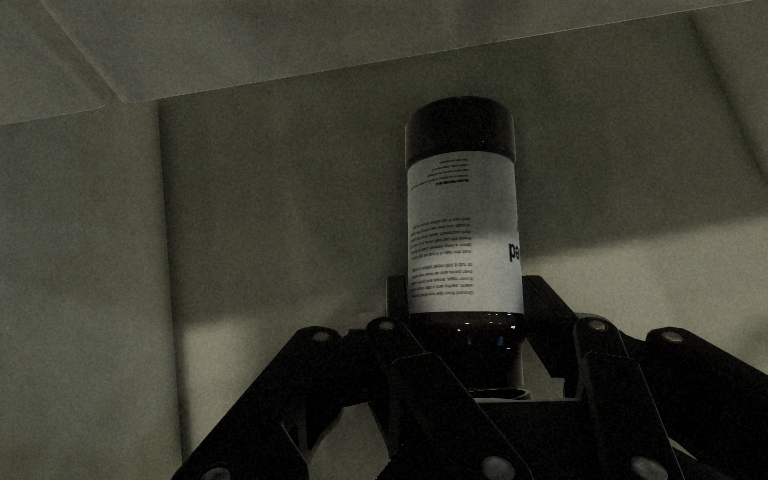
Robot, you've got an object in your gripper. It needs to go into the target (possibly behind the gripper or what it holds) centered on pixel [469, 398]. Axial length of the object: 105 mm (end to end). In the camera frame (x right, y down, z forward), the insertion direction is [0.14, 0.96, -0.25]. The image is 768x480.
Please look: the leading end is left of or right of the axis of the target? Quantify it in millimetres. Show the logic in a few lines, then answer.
Leading end at x=467, y=382, target at x=469, y=398
Gap along the axis ≈ 5.7 mm
Pushed straight in, it lands at x=470, y=398
Its miss has a component of 1.1 px right
Scale that way ≈ 2.76 px/mm
Offset = 1.1 / 2.76 = 0.4 mm
Final answer: Right, 0.4 mm

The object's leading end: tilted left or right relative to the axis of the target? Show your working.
Leading end at x=467, y=382
50 mm back along its center line: x=462, y=249
If it were straight, that would be at x=443, y=251
The difference has a component of 18.8 px right
At about 2.56 px/mm, that's 18.8 / 2.56 = 7.3 mm
Its rear end leans asin(7.3 / 50) = 8° that way, so its leading end points left
Final answer: Left
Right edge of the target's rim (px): x=525, y=391
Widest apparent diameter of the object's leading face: 109 px
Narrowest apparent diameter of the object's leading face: 10 px
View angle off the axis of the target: 83°
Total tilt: 8°
